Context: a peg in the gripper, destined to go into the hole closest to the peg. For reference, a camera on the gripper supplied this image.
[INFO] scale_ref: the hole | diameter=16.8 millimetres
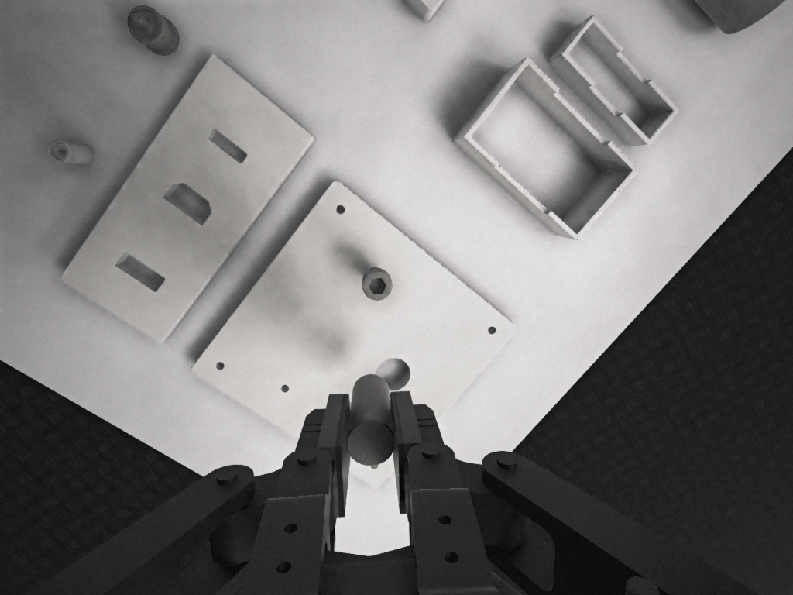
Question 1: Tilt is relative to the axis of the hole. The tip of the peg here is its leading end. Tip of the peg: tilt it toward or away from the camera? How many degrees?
Toward, 7°
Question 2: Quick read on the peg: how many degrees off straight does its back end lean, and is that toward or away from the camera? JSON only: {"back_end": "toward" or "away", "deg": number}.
{"back_end": "toward", "deg": 7}
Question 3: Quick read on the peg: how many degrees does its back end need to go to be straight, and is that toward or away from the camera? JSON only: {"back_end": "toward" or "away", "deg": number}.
{"back_end": "away", "deg": 7}
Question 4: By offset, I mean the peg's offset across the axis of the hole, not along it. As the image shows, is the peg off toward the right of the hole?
No
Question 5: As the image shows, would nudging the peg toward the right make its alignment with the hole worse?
No
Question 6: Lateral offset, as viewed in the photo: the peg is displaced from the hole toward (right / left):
Left
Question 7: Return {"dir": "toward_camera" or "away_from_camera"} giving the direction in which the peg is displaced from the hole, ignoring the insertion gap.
{"dir": "toward_camera"}
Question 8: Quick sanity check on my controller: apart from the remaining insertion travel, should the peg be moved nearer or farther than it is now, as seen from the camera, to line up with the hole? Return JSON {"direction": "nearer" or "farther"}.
{"direction": "farther"}
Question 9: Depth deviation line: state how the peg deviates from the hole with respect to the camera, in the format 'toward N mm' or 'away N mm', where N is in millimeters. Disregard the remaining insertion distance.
toward 3.8 mm
